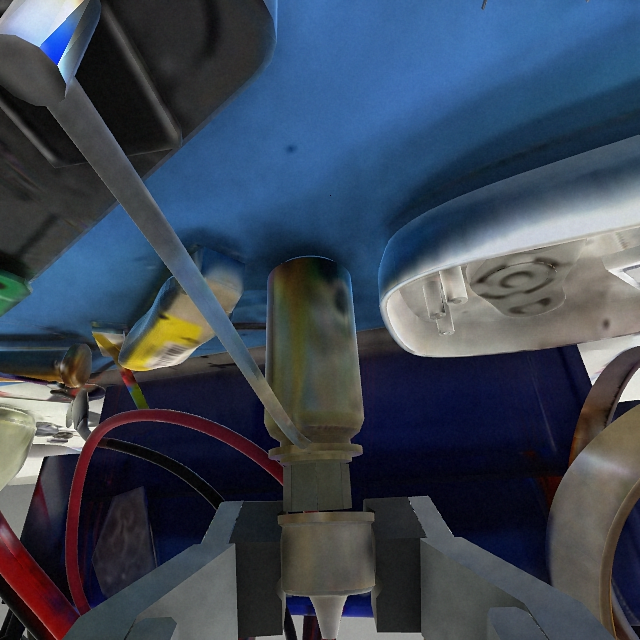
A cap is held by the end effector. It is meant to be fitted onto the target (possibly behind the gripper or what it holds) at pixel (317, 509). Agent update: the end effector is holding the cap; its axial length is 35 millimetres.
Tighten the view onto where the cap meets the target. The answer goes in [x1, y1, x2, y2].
[210, 440, 410, 640]
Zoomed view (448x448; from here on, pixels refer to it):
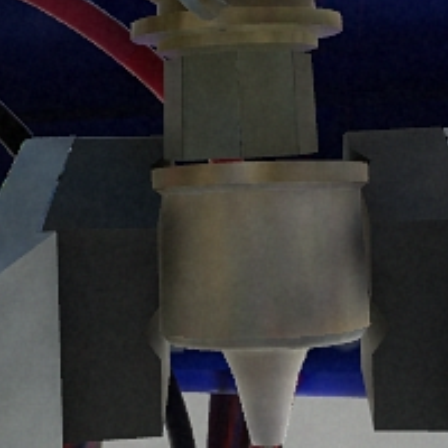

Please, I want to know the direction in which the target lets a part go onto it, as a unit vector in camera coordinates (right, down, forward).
[-0.04, -0.90, 0.44]

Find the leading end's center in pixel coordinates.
(259, 168)

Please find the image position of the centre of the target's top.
(241, 155)

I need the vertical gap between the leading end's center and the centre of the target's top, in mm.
1.1

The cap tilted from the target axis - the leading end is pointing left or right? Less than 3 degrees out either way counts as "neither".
neither

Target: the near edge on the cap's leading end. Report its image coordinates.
(260, 161)

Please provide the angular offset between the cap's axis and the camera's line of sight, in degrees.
87

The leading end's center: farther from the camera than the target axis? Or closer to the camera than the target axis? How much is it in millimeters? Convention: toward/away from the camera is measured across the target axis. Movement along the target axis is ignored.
Can't tell exactly from this view: probably between 9.0 mm closer and 17.0 mm farther. A closer look or another angle would help.

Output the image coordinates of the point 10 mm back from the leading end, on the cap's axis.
(263, 301)

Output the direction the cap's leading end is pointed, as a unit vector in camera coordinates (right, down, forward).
[-0.03, -0.86, 0.52]

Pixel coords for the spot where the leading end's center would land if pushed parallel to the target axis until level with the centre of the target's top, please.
(258, 154)

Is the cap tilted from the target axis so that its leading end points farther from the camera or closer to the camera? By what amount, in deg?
5 degrees farther

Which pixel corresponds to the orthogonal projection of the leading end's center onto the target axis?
(242, 169)
